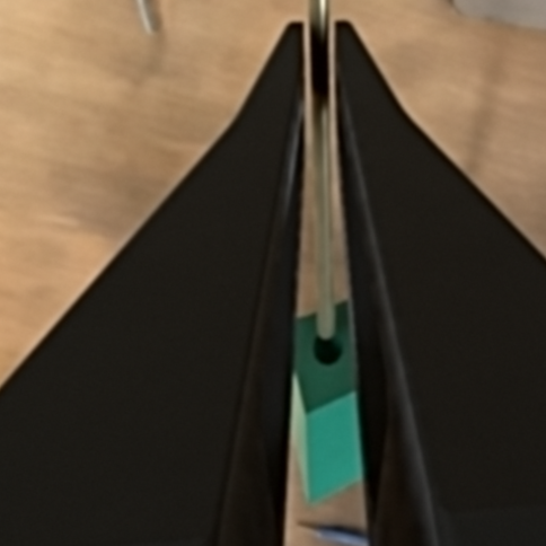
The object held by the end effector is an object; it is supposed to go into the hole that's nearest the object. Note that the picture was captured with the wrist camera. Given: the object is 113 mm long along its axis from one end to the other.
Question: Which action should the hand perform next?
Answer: Tilt the object's tail end 2.5° closer to the camera, pivoting on its leading end. Shift the object 1.7 mm closer to the camera. Then slide it straight in.

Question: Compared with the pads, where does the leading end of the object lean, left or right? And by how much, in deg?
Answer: 0.6° right
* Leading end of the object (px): (326, 330)
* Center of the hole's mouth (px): (328, 346)
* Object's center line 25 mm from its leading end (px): (324, 241)
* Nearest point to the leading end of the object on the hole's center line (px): (328, 338)
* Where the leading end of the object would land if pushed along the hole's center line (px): (326, 338)
